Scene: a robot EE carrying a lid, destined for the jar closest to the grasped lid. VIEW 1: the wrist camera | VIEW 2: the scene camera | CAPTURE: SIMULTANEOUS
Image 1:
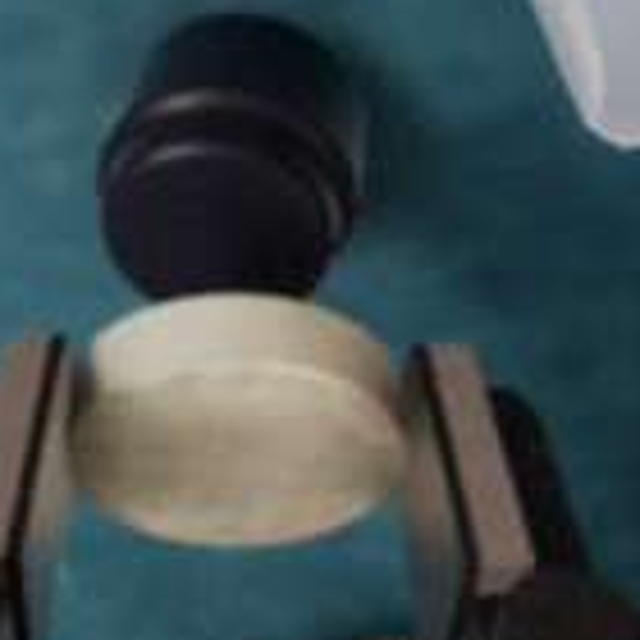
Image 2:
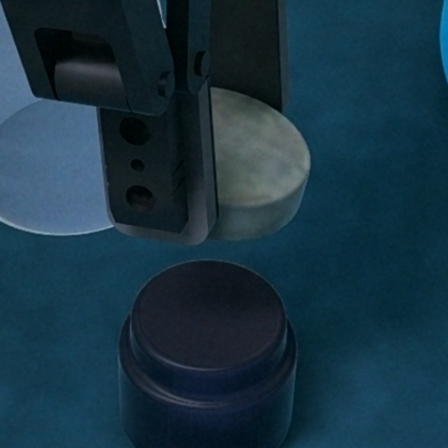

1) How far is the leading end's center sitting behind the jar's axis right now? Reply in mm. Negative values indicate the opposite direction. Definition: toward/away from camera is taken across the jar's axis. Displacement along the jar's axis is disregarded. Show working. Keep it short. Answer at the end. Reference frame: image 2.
Image 2: leading end at (209,180), jar at (208,312)
Image 1: leading end at (234,397), jar at (213,242)
Let g be the gap along the axis, d the offset away from image 2's camera, and s the offset to the right in image 2
s ≈ -0.8 mm
In image 2 it looks 28.2 mm out along the axis: 0.67 g + 0.74 d = 28.2
In image 1 it looks 17.6 mm out along the axis: 0.65 g - 0.36 d + 0.67 s = 17.6
Solving: g = 32.6 mm, d = 8.6 mm
Answer: 8.6
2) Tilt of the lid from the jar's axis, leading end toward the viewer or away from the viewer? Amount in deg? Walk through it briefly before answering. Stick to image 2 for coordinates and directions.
If it were straight, the lid would be seen about 45° from end-on
It's seen about 52° from end-on
Its rear end leans 52 - 45 = 7° away from the viewer, so its leading end points toward the viewer
Answer: toward, 7°
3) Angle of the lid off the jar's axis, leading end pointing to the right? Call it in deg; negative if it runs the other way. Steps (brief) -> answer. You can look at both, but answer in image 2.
Leading end at (209,180)
10 mm back along its center line: (218,144)
If it were straight, that would be at (210,146)
The difference has a component of 8.1 px to the right
At about 4.76 px/mm, that's 8.1 / 4.76 = 1.7 mm
Its rear end leans asin(1.7 / 10) = 10° that way, so its leading end points to the left
Answer: -10
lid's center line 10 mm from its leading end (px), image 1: (235,466)
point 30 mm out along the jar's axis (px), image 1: (175,392)
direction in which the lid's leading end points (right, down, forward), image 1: [-0.01, -0.61, 0.79]
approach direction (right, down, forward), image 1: [0.14, -0.50, 0.86]
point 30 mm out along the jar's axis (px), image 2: (211,217)
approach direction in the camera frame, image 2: [-0.05, 0.67, 0.74]
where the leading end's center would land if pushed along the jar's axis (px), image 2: (206,284)
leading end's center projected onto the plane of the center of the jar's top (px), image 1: (268,230)
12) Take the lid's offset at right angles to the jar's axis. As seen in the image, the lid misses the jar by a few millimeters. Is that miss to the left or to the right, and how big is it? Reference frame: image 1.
To the right, 7.2 mm
